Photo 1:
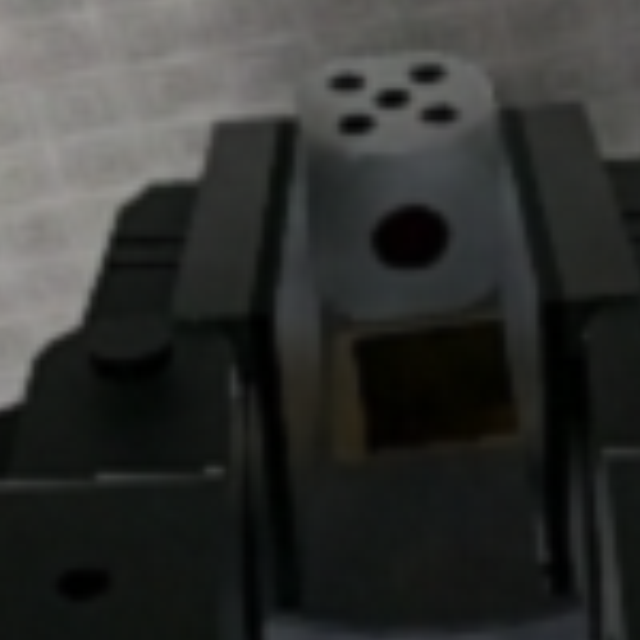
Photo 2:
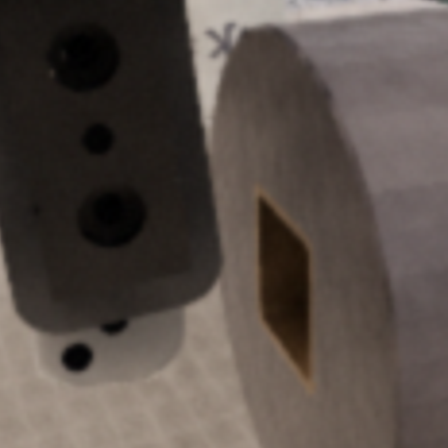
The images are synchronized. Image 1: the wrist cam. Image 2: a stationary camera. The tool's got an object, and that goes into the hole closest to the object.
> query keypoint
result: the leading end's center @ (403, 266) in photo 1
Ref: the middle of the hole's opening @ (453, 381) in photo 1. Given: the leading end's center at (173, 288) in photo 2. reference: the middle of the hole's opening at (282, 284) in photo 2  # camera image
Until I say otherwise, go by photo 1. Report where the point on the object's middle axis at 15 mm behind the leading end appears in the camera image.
(393, 113)
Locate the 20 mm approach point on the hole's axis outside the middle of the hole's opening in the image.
(423, 188)
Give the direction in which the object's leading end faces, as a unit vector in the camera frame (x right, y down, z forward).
[0.04, 0.90, 0.43]
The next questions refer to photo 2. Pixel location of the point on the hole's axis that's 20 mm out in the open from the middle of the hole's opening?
(127, 313)
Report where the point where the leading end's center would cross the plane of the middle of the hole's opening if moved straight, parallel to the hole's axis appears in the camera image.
(289, 268)
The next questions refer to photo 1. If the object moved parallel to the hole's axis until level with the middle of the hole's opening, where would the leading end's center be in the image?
(427, 406)
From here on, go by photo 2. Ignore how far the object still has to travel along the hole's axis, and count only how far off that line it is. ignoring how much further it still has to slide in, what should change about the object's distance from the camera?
make it farther
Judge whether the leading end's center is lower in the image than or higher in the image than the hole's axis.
higher
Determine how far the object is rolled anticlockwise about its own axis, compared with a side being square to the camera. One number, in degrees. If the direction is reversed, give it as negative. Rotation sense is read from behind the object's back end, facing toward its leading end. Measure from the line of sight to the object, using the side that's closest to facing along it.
-20
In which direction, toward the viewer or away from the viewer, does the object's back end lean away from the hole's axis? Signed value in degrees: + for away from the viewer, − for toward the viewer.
3
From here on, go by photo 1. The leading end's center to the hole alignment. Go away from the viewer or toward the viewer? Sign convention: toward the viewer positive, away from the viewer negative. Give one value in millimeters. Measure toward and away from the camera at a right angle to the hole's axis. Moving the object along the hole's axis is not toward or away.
-3.3
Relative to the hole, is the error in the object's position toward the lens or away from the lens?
Toward the lens
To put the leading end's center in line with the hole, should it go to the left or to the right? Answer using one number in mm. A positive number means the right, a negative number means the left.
2.7
